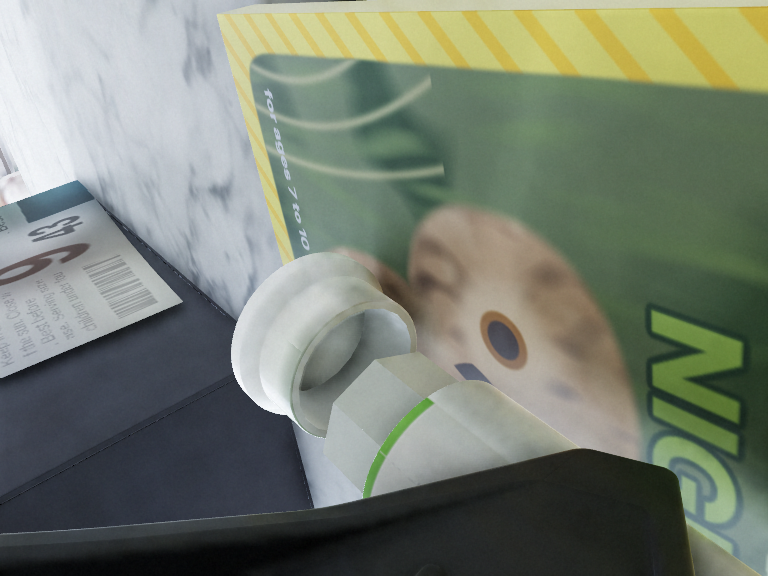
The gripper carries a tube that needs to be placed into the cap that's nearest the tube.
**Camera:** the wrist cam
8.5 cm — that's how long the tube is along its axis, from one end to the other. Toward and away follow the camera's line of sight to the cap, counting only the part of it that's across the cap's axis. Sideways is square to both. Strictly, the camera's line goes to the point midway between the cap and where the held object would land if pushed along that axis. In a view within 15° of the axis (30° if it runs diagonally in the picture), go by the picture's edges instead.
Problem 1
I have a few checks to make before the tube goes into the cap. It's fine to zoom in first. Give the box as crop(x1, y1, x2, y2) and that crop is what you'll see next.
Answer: crop(220, 170, 620, 570)
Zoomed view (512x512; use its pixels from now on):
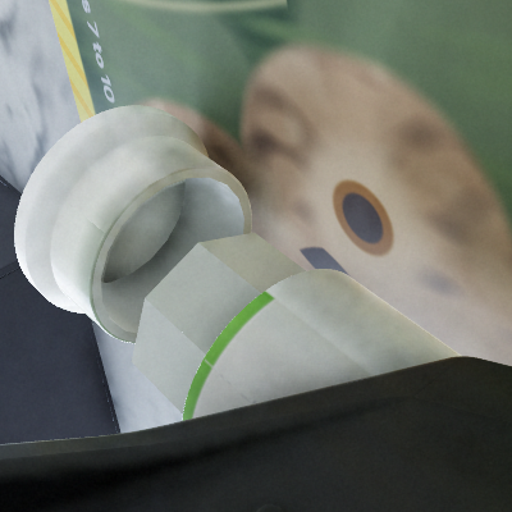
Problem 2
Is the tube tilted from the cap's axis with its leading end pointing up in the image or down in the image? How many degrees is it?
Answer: 1° up
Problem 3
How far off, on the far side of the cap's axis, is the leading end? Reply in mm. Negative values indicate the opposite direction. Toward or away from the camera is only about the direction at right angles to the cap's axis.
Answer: -5
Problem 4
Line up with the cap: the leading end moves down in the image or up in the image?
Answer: Up
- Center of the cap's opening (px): (176, 257)
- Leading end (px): (208, 312)
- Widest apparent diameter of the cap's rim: 178 px
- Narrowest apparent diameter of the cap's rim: 116 px
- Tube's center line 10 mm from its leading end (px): (257, 355)
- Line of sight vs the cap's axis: 49°
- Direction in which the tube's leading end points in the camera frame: [-0.60, -0.41, 0.69]
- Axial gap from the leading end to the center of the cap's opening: 15 mm
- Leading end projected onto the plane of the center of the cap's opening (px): (144, 259)
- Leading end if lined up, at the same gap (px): (240, 309)
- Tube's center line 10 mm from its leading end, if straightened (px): (258, 354)
